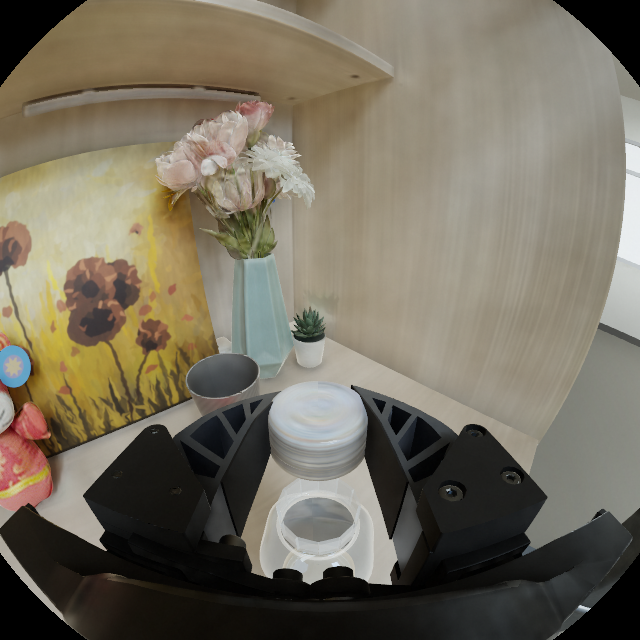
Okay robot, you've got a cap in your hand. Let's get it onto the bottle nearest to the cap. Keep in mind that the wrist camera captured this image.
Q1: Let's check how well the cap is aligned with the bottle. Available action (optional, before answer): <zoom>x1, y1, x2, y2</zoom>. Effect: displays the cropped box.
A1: <zoom>210, 370, 440, 600</zoom>
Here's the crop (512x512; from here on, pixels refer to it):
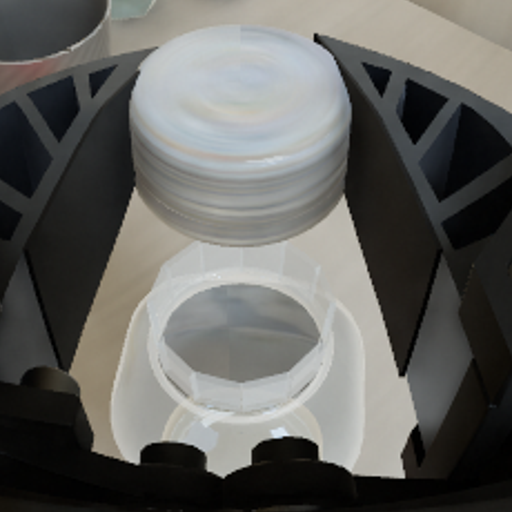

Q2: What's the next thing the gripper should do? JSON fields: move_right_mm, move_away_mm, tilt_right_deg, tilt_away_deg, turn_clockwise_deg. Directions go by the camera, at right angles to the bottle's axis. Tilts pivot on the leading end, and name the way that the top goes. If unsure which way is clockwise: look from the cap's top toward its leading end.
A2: {"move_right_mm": 0.1, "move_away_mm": -22.4, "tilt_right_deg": 0, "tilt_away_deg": -5, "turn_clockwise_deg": 0}

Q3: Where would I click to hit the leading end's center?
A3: (241, 164)

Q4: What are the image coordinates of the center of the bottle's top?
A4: (241, 305)

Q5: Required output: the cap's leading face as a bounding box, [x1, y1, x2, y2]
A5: [133, 96, 349, 249]

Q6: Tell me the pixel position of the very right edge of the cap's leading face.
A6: (348, 161)

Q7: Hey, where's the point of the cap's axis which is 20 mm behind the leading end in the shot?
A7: (240, 85)

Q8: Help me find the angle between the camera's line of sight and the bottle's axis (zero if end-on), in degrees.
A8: 25°

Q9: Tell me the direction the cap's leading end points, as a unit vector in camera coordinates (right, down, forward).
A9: [0.00, 0.94, 0.35]

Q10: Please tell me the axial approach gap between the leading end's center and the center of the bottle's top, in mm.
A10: 17.1 mm

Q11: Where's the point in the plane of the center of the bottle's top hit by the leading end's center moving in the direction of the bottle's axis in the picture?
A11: (240, 212)

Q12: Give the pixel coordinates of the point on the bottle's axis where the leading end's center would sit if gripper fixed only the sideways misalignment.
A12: (241, 264)
